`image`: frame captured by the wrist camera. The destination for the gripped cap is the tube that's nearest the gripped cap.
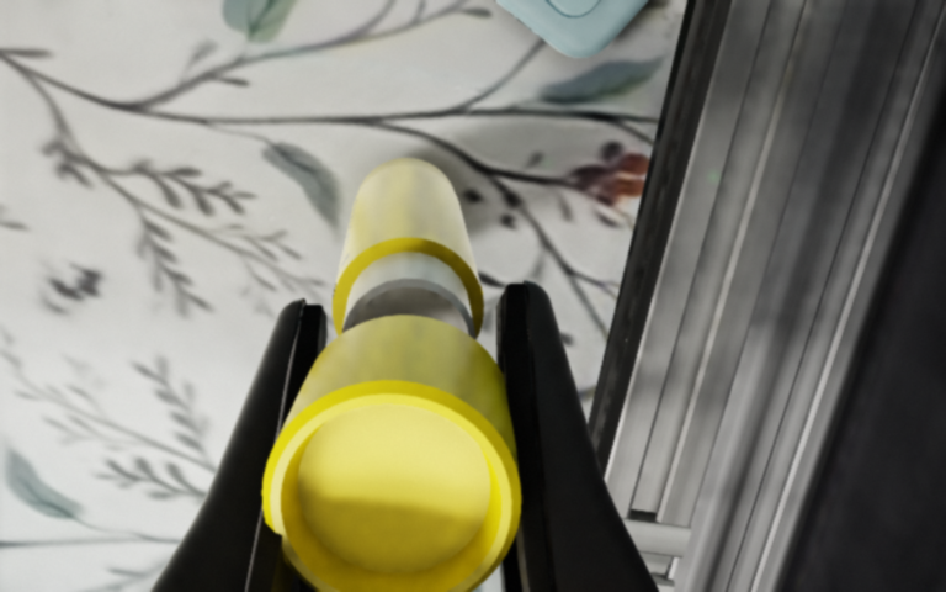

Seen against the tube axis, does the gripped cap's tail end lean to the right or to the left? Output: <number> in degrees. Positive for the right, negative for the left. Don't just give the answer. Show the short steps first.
Leading end at (406, 416)
20 mm back along its center line: (393, 495)
If it were straight, that would be at (406, 501)
The difference has a component of 13.4 px to the left
At about 9.96 px/mm, that's 13.4 / 9.96 = 1.3 mm
Its tail end leans asin(1.3 / 20) = 4° that way, so its leading end points to the right
=> -4
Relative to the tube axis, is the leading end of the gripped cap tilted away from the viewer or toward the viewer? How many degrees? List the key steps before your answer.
If it were straight, the gripped cap would be seen about 25° from end-on
It's seen about 23° from end-on
Its tail end leans 25 - 23 = 2° toward the viewer, so its leading end points away from the viewer
=> 2° away
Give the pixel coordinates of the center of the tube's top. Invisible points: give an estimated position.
(409, 345)
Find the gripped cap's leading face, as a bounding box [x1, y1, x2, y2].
[299, 315, 511, 512]
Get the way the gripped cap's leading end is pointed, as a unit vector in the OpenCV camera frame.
[0.00, -0.27, 0.96]
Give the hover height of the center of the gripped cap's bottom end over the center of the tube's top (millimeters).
24.4
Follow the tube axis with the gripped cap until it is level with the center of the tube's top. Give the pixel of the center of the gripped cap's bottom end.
(405, 345)
